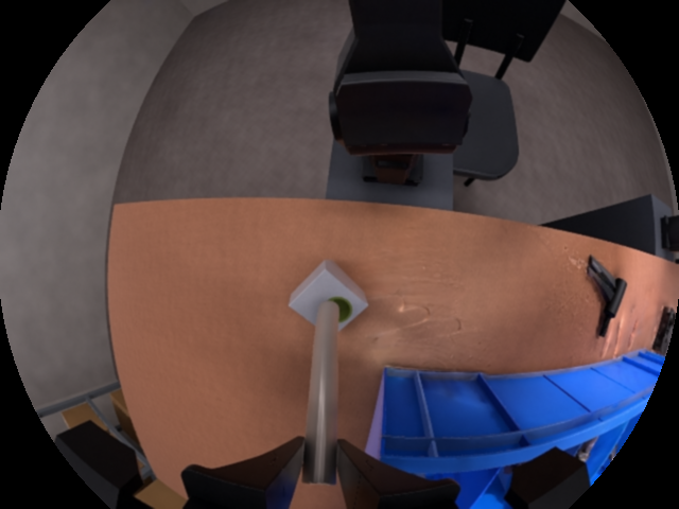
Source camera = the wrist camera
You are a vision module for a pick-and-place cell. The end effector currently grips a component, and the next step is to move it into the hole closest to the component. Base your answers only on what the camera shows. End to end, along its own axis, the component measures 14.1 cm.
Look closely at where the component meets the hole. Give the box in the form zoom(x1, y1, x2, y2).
zoom(280, 240, 420, 380)
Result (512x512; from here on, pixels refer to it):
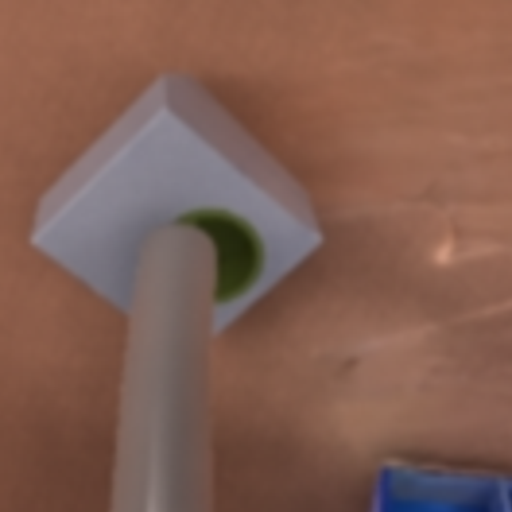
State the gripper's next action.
Swing the component's rear end 6° to the right and 14° nearer to the camera, pivoting on its leading end. Move the component 7.2 mm to the right and 8.6 mm further from the camera. Then push it straight in.
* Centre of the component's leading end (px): [178, 247]
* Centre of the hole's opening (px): [209, 258]
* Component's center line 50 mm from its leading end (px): [167, 423]
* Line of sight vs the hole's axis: 32°
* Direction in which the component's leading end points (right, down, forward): [0.01, -0.54, 0.84]
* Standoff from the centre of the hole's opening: 7.6 mm
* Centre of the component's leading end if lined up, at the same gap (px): [211, 274]
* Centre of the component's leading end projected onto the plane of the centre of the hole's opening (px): [177, 231]
